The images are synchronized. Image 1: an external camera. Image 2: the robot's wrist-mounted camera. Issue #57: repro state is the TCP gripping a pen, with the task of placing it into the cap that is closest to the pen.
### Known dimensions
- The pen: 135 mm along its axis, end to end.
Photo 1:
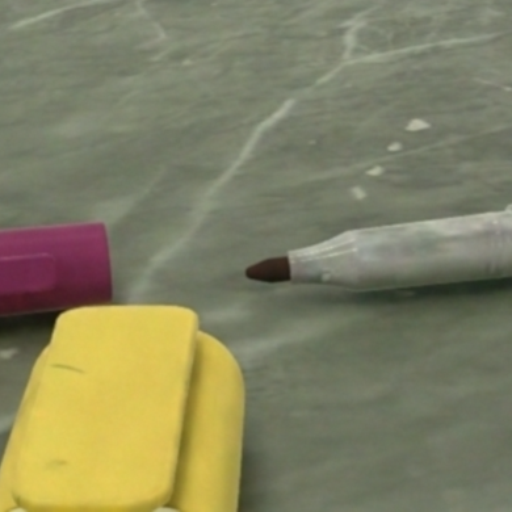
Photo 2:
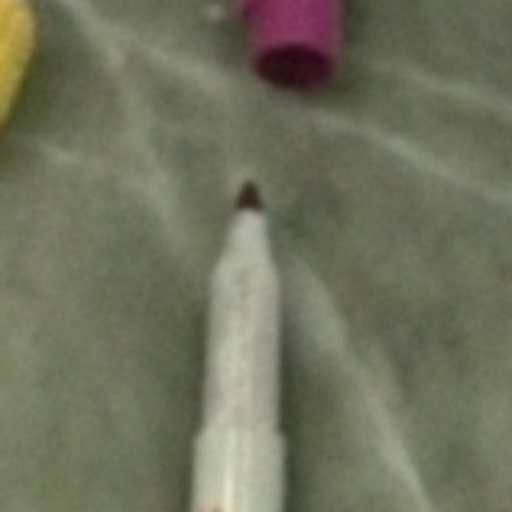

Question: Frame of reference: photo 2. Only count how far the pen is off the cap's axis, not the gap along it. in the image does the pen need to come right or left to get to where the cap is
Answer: right
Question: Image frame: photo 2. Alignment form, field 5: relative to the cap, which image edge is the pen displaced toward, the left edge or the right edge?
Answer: Left edge
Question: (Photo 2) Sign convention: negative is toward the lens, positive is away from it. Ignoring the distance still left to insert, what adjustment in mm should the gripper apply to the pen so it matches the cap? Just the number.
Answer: -1.5
